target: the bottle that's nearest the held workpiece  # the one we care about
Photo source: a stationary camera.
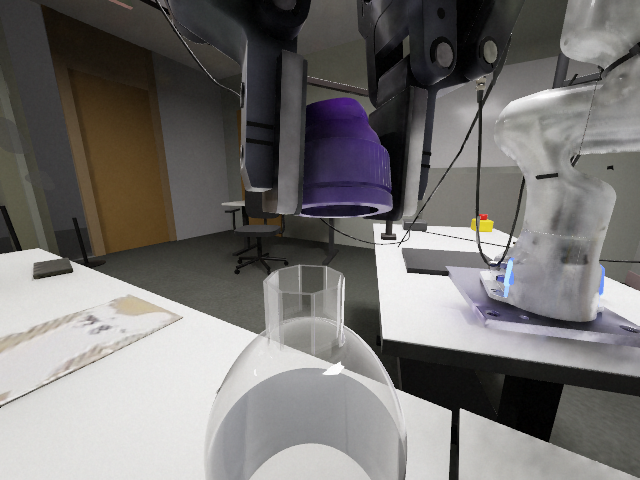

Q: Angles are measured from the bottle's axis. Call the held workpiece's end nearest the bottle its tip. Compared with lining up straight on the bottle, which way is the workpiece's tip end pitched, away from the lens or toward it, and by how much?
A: Toward the lens, 15°
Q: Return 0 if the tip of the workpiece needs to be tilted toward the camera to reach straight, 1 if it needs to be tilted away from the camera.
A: 1
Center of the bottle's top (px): [304, 277]
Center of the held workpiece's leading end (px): [338, 212]
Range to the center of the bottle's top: 8.2 cm
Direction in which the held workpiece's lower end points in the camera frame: [0.01, 1.00, -0.03]
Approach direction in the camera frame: [0.00, 0.97, 0.23]
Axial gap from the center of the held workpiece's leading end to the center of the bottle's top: 21.6 mm
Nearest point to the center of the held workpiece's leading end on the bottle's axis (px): [304, 211]
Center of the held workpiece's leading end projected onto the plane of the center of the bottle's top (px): [336, 277]
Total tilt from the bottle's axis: 15 degrees
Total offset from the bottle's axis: 10.5 mm
